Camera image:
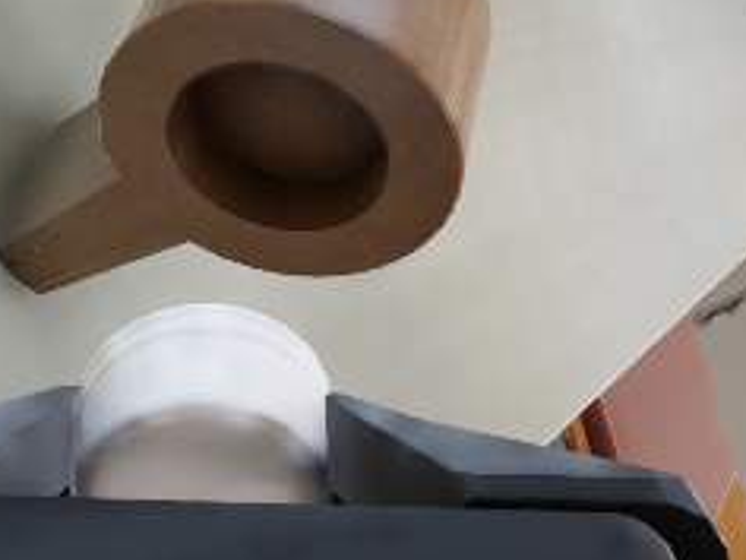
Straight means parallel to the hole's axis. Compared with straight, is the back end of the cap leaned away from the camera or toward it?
Toward the camera
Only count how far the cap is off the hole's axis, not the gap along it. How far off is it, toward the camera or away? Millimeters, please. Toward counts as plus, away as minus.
-9.3 mm
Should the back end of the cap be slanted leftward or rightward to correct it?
It should be slanted leftward.
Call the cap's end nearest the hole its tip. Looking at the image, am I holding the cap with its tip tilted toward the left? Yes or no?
Yes
